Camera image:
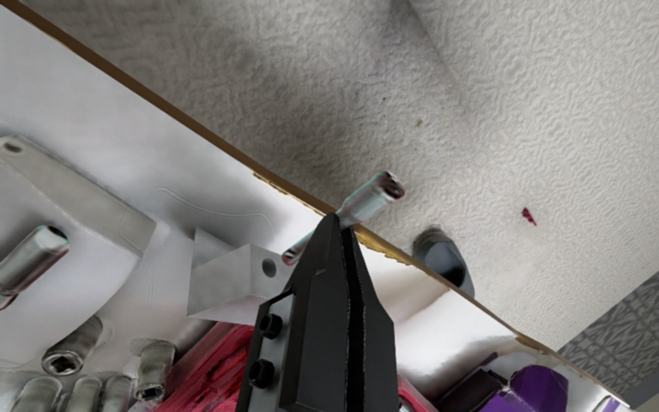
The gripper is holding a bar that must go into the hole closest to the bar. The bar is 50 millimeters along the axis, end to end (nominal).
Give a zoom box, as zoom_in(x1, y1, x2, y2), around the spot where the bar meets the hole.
zoom_in(250, 200, 350, 300)
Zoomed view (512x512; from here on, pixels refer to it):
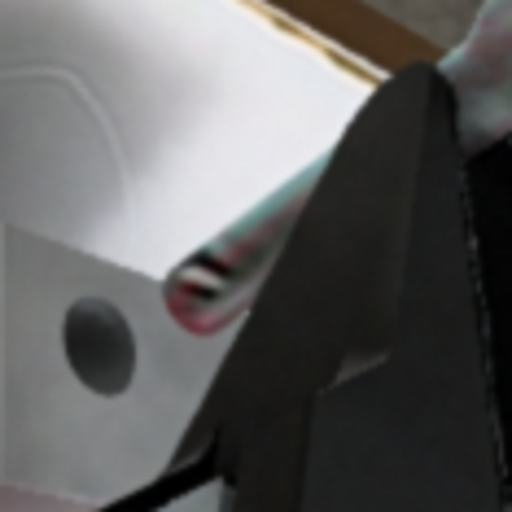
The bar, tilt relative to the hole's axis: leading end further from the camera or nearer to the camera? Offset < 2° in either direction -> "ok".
ok
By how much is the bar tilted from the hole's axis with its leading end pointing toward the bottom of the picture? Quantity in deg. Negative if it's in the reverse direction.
11
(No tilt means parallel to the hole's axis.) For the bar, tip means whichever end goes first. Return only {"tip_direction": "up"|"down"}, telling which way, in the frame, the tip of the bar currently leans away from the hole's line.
{"tip_direction": "down"}
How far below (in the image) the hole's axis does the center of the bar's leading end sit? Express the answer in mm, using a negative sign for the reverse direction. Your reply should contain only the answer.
-0.3
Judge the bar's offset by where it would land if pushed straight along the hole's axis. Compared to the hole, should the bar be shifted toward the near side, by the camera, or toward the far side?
Toward the near side, 3.6 mm.
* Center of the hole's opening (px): [100, 345]
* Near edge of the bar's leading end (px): [163, 315]
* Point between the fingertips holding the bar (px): [439, 77]
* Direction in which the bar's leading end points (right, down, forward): [-0.72, 0.54, 0.44]
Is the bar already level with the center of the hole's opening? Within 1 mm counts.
No
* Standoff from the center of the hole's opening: 5.5 mm
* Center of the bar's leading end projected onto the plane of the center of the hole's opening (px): [129, 328]
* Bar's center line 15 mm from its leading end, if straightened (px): [357, 238]
